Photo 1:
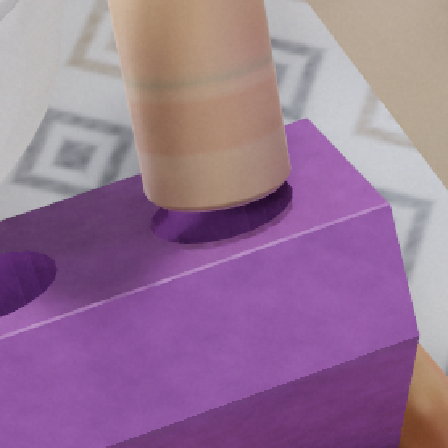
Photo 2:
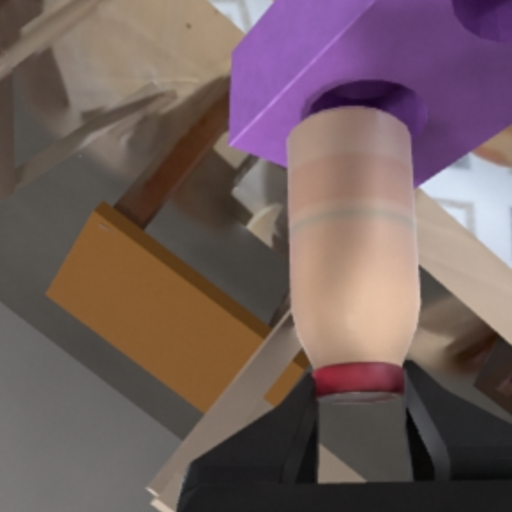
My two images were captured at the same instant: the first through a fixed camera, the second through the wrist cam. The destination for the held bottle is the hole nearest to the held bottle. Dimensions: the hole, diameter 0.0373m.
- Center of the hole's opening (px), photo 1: x=221, y=207
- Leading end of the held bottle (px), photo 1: x=219, y=190
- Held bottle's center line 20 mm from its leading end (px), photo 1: x=206, y=113
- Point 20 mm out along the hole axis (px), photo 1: x=202, y=137
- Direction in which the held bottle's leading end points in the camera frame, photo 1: [0.16, 0.92, 0.35]
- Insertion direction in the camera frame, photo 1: [0.24, 0.86, 0.46]
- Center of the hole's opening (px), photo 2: x=366, y=120
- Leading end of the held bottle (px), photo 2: x=347, y=133
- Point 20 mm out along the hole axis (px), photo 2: x=369, y=175
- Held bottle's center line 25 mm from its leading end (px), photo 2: x=351, y=212
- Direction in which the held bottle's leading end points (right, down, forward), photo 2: [-0.03, -0.98, 0.21]
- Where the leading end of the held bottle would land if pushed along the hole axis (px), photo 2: x=347, y=110
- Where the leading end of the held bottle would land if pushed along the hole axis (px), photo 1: x=227, y=219
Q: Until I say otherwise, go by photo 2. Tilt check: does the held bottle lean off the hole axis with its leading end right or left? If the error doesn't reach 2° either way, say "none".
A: none
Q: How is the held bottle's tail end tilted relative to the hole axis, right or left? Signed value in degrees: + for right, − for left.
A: 1
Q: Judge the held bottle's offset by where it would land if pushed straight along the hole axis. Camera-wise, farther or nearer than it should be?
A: Nearer
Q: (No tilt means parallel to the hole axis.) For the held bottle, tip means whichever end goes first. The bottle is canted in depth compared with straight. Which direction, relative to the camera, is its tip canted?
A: Toward the camera
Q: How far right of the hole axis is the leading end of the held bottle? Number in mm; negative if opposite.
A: -6
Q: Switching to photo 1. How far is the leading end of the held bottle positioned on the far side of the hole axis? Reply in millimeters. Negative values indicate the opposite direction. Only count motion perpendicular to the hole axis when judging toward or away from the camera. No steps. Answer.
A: -8
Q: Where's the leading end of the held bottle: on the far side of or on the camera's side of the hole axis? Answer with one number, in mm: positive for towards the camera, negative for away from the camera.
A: 8
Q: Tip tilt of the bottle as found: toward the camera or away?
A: As found, the tip is tilted 7° toward the camera.
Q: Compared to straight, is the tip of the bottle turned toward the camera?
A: Yes
